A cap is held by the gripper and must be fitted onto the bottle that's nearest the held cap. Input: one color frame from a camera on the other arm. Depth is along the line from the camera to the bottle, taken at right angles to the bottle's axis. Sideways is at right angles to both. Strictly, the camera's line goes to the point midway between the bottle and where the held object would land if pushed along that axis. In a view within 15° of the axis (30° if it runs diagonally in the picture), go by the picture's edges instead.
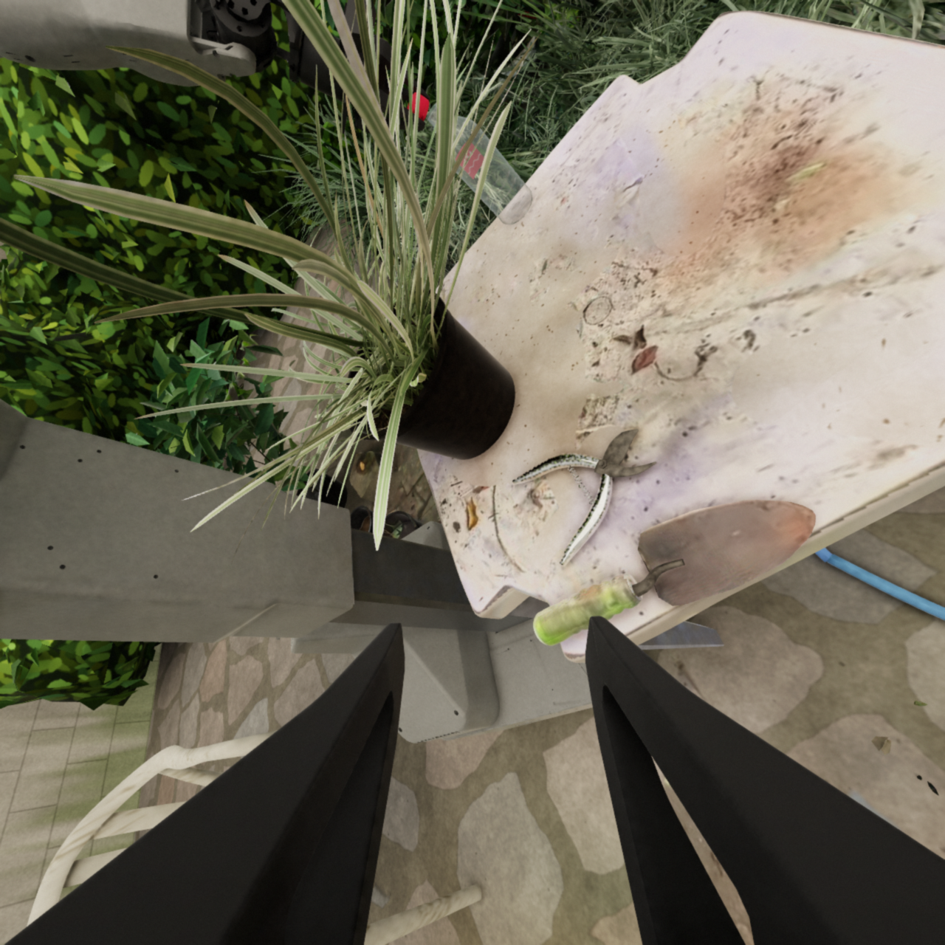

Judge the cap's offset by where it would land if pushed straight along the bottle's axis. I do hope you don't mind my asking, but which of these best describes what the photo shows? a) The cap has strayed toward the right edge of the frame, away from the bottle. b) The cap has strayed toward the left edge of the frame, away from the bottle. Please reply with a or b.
b
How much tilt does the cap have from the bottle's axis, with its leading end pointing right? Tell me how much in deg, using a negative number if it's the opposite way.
12.7
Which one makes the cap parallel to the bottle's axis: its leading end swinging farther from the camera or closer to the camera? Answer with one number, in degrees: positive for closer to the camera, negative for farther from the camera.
0.5
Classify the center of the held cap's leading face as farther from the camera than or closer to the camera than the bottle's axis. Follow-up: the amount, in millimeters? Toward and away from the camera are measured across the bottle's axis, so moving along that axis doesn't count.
Can't tell exactly from this view: somewhere between 8.0 mm closer and 9.0 mm farther. I'd look again from closer, or from another side.
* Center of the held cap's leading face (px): (423, 113)
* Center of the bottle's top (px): (432, 111)
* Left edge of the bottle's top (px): (426, 119)
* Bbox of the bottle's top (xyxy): [426, 101, 439, 120]
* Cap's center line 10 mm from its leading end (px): (416, 108)
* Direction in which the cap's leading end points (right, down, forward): [0.80, 0.14, 0.58]
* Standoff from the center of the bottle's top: 10.0 mm
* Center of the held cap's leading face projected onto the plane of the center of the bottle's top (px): (428, 119)
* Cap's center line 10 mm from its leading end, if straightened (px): (417, 107)
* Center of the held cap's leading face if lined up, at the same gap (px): (427, 104)
